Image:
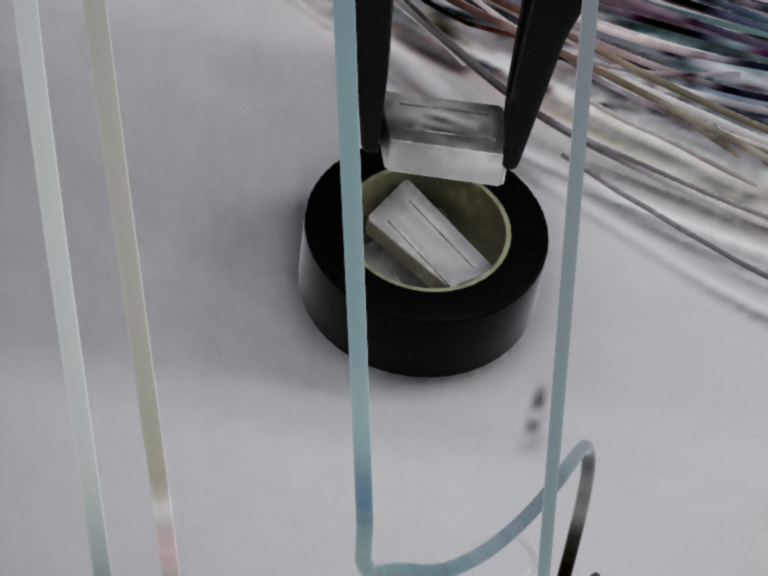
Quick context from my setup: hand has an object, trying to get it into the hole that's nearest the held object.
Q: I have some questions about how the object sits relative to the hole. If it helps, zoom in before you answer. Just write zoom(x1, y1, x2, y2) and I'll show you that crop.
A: zoom(300, 110, 620, 430)
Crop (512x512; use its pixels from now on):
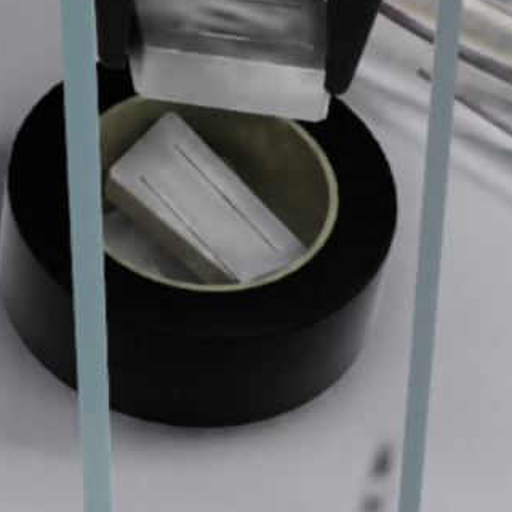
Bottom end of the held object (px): (221, 71)
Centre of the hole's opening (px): (203, 185)
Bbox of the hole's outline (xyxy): [77, 91, 328, 284]
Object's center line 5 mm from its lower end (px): (226, 40)
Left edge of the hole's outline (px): (76, 164)
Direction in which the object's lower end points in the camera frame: [-0.11, 0.80, 0.59]
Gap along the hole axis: 29.7 mm
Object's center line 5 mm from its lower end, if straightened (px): (225, 46)
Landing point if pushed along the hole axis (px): (197, 212)
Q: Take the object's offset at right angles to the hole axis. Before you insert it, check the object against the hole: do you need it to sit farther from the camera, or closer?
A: Farther
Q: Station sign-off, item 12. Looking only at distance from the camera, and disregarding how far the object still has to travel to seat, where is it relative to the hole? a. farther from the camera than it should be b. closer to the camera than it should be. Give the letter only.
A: b
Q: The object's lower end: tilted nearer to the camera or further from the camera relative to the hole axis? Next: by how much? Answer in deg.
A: 14° nearer
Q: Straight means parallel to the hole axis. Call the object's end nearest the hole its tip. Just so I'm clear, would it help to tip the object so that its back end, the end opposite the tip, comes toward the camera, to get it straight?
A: Yes
